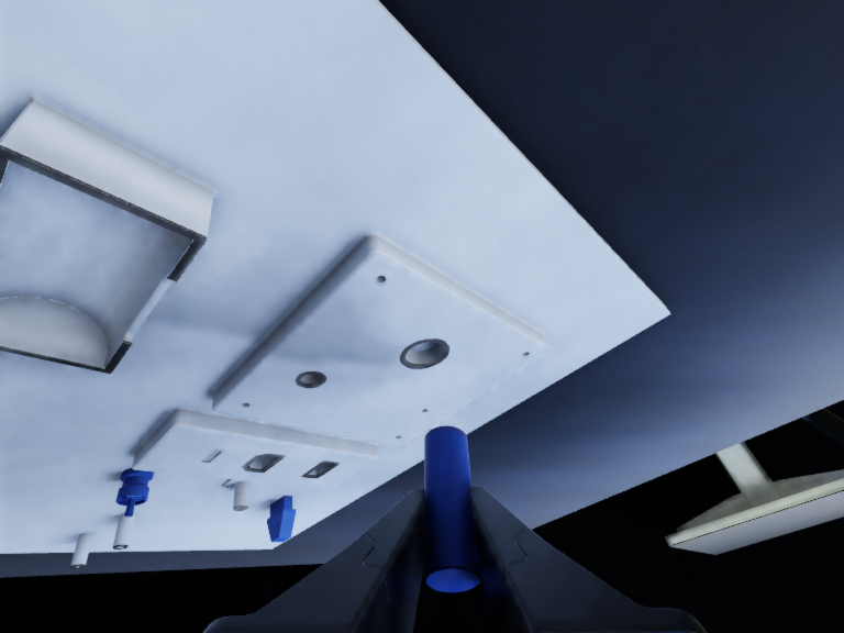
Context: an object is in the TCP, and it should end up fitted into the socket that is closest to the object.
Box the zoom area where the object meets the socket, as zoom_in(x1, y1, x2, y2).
zoom_in(160, 223, 570, 633)
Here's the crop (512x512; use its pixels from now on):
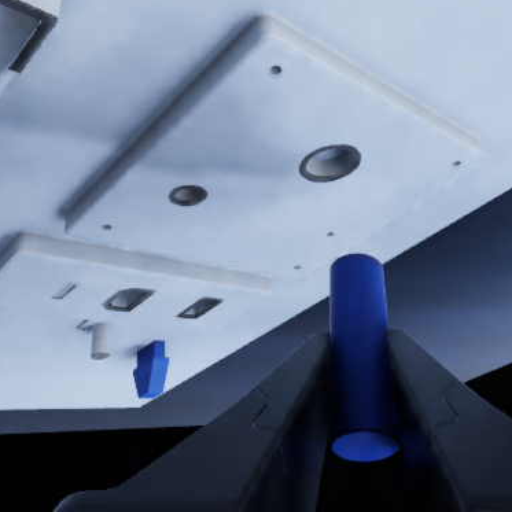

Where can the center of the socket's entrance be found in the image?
(330,164)

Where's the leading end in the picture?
(356,269)

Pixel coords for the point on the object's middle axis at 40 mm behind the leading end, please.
(363,404)

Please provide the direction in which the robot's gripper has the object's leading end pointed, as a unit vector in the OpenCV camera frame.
[0.00, -0.58, 0.81]

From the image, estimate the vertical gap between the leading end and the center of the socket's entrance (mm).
37.7 mm

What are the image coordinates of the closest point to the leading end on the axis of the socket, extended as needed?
(357,266)

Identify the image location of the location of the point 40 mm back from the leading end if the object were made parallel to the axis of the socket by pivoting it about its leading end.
(394,415)

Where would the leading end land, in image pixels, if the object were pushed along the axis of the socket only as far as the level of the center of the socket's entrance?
(330,167)

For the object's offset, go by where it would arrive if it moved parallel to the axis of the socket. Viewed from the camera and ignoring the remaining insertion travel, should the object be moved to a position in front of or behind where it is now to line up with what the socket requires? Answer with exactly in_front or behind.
in_front

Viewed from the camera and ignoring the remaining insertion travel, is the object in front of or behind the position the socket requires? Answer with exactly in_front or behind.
behind

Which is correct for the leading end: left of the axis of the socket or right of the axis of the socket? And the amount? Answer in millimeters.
Left, 0.4 mm

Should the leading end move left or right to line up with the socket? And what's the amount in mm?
Right, 0.4 mm

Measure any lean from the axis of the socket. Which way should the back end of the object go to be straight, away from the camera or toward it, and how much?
Away from the camera, 17 degrees.

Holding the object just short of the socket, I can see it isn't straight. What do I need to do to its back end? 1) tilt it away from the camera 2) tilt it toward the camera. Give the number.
1
